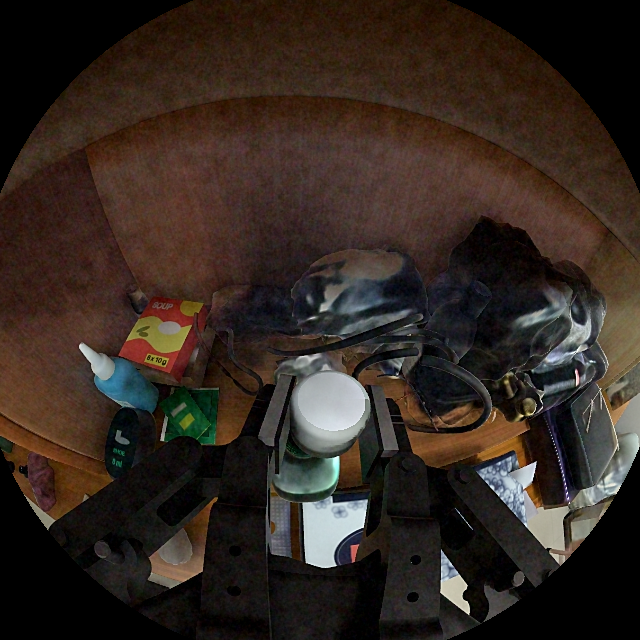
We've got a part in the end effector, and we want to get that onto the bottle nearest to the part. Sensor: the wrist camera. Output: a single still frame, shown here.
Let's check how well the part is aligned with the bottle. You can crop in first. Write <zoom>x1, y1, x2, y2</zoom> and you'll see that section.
<zoom>250, 330, 400, 480</zoom>
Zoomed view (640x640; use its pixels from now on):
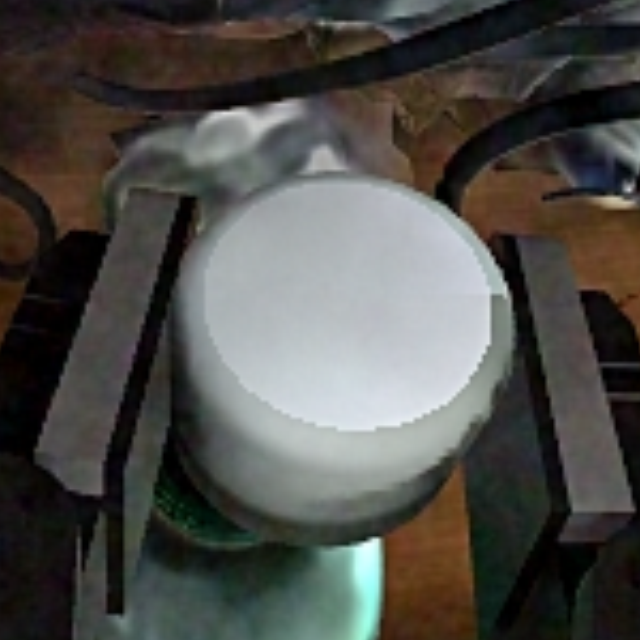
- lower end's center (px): [317, 410]
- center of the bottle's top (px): [230, 428]
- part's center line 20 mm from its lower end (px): [343, 319]
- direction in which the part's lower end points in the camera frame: [-0.10, 0.76, 0.64]
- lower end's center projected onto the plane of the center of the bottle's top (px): [311, 427]
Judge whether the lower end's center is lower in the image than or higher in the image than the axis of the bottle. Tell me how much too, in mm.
0 mm
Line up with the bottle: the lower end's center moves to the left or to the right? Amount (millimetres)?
left, 9 mm
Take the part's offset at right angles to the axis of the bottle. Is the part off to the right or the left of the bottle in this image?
The right
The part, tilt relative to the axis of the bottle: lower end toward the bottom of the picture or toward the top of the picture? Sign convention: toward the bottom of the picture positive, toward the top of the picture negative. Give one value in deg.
10
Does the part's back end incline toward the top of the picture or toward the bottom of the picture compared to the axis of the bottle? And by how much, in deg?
up, 10 deg
